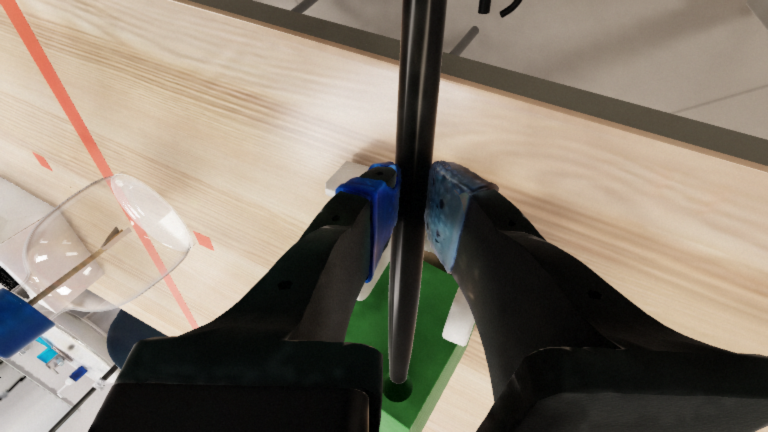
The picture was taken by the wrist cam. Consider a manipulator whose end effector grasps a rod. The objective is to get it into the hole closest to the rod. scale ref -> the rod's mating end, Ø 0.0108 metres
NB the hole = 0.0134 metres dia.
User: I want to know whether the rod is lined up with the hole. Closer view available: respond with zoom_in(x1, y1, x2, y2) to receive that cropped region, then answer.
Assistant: zoom_in(350, 310, 450, 410)
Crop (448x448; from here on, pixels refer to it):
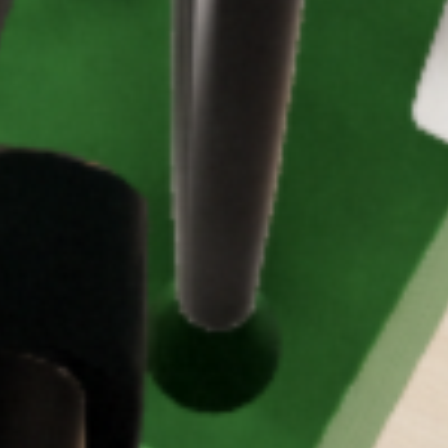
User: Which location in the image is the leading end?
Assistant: (215, 310)
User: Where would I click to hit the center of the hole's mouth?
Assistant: (211, 340)
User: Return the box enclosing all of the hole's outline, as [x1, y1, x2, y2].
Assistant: [141, 270, 281, 413]
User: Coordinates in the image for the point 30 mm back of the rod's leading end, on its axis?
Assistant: (233, 55)
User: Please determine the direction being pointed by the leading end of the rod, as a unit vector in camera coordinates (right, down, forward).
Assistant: [-0.03, 0.90, 0.43]
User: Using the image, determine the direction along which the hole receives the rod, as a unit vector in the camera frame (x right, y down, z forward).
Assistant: [-0.02, 0.72, 0.70]
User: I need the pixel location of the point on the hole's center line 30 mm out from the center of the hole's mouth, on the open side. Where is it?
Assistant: (226, 194)
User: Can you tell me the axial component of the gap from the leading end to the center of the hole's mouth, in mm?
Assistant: 7.6 mm
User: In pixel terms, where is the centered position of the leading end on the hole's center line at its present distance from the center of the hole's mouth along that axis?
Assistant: (214, 306)
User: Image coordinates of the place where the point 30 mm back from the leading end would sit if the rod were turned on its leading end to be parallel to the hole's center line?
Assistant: (231, 153)
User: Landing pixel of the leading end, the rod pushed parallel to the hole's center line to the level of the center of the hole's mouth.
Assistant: (211, 343)
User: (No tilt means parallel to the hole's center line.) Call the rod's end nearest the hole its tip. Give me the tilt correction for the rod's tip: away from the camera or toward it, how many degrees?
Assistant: Away from the camera, 18°
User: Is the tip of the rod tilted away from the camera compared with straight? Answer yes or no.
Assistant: no
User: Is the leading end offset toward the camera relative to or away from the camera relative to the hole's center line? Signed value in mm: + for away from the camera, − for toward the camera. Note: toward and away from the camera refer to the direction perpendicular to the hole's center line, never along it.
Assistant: -0.3
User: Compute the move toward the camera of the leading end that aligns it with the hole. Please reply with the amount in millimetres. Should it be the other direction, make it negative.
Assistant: -0.3
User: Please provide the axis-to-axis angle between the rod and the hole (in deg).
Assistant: 19°
